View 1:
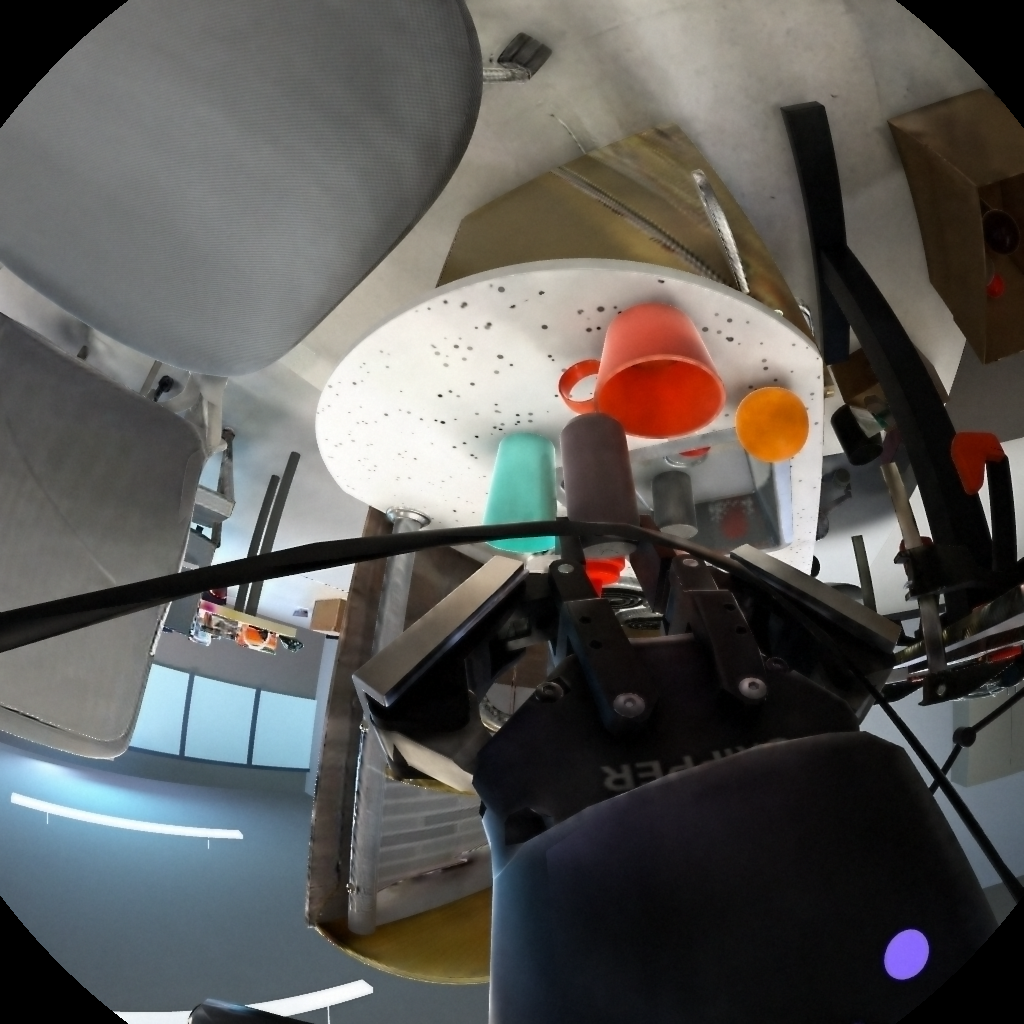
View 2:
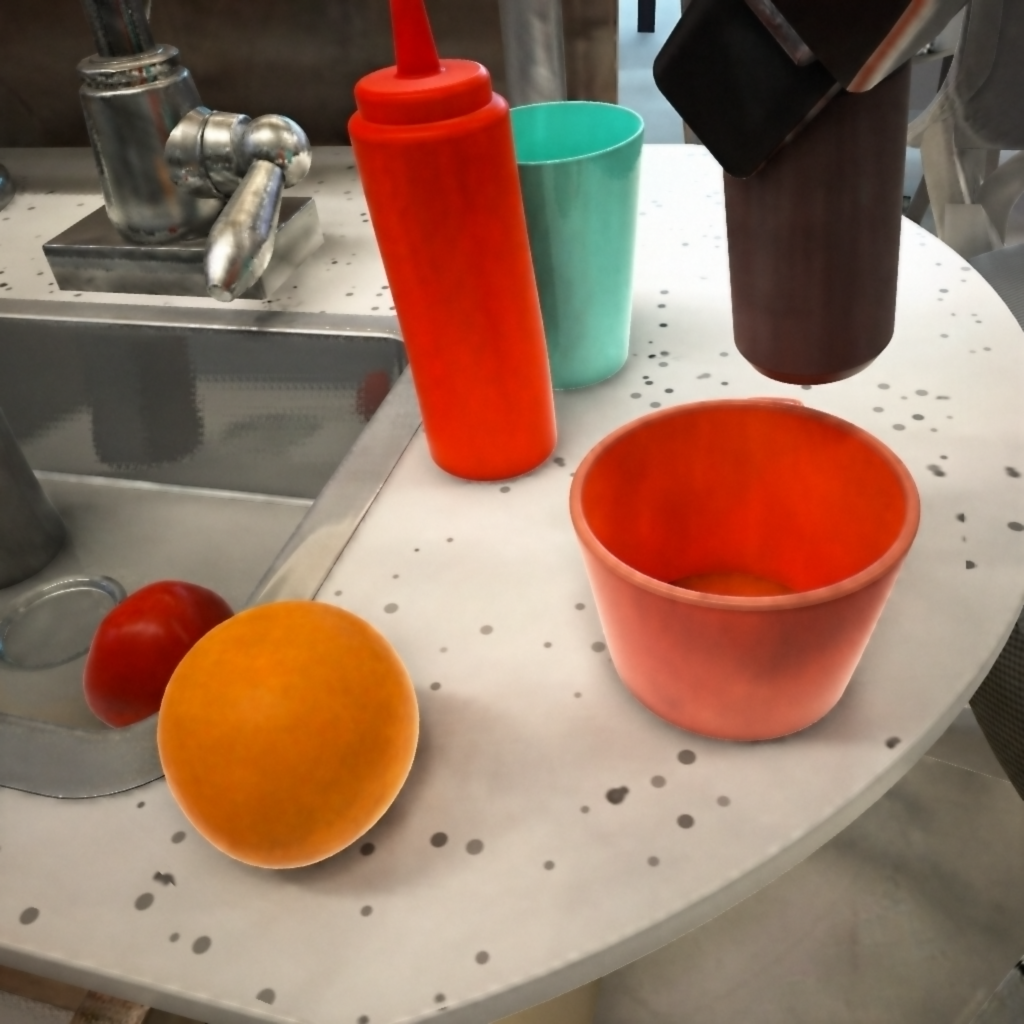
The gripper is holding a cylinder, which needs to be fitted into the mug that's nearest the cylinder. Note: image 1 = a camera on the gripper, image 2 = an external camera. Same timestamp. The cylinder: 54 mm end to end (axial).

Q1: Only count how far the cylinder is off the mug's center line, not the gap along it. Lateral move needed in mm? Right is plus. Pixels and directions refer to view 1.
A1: 30.3 mm
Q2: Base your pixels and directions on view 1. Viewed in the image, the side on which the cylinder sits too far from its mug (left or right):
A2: Left
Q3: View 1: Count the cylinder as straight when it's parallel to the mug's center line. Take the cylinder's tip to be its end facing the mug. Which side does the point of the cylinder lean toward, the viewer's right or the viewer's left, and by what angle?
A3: The viewer's left, 7°
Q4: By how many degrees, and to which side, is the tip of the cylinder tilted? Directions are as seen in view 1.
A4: 7° to the left
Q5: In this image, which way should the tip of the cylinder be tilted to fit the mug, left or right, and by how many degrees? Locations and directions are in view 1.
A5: Right, 7 degrees
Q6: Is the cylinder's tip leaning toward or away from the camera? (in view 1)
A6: It's leaning toward the camera.
